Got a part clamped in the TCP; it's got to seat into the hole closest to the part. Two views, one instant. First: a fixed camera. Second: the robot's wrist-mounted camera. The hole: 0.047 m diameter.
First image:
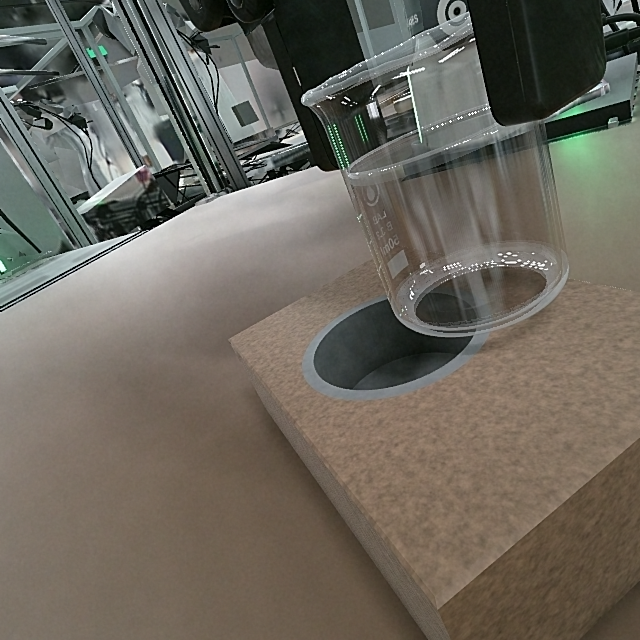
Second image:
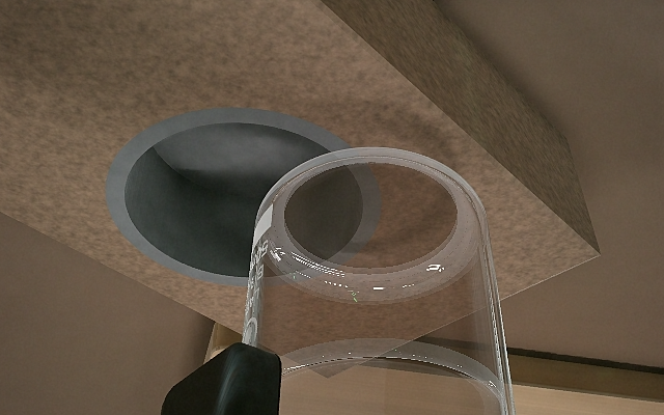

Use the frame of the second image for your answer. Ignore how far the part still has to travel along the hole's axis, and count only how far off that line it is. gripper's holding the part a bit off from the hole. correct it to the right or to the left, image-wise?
to the left

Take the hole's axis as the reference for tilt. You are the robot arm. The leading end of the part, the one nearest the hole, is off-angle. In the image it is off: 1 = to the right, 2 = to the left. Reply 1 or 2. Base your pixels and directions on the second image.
1

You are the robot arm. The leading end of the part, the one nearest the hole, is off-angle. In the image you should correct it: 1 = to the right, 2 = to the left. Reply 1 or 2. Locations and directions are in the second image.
2

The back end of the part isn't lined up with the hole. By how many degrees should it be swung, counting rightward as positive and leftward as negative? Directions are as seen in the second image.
+2°

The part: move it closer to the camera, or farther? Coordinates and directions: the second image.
Farther

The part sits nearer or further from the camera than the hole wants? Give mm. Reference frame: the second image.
Nearer, 4.2 mm.

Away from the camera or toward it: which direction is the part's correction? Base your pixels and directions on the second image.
Away from the camera.
